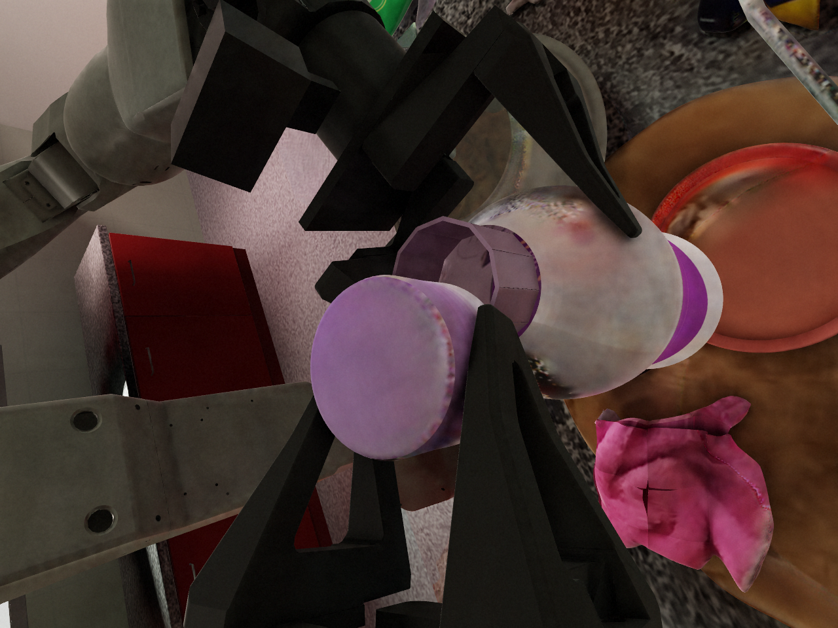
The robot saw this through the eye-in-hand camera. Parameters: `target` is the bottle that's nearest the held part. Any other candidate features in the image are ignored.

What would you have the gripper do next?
Swing the held part's tail end 4 degrees down in the image and 8 degrees away from the camera, pivoting on its leading end. Shift the held part 24.0 mm up in the image. Then guide it straight on.
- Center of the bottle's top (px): (439, 285)
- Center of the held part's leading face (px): (431, 363)
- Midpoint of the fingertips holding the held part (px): (419, 332)
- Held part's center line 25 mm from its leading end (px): (380, 366)
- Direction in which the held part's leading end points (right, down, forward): [0.54, 0.06, 0.84]
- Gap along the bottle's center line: 6.2 mm
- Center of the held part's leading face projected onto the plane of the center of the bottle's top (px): (443, 361)
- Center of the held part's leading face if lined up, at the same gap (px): (427, 284)
